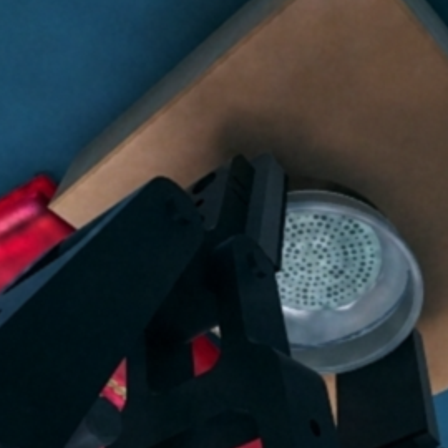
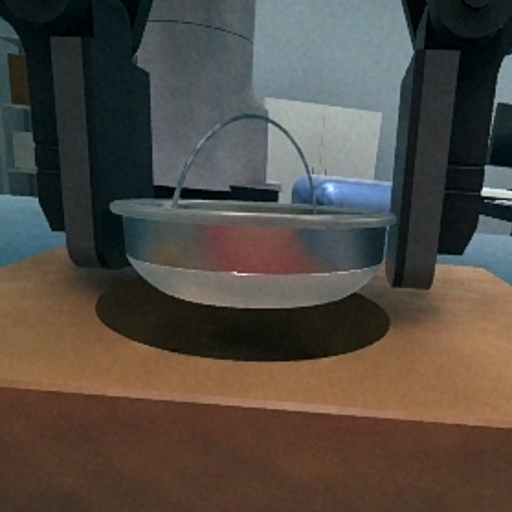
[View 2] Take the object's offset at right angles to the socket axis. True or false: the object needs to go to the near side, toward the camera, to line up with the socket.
True
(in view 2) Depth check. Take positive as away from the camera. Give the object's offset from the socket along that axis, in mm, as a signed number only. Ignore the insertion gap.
+4.7
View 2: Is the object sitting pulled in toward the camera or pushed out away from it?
Pushed out away from the camera, 4.7 mm.
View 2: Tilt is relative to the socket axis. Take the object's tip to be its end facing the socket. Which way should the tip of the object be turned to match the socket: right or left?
Left
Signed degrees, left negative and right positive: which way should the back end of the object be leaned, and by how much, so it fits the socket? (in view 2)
+3°
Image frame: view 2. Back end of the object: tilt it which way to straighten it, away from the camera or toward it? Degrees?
Toward the camera, 4°
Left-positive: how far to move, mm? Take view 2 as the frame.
1.3 mm
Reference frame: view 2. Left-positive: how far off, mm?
-1.3 mm
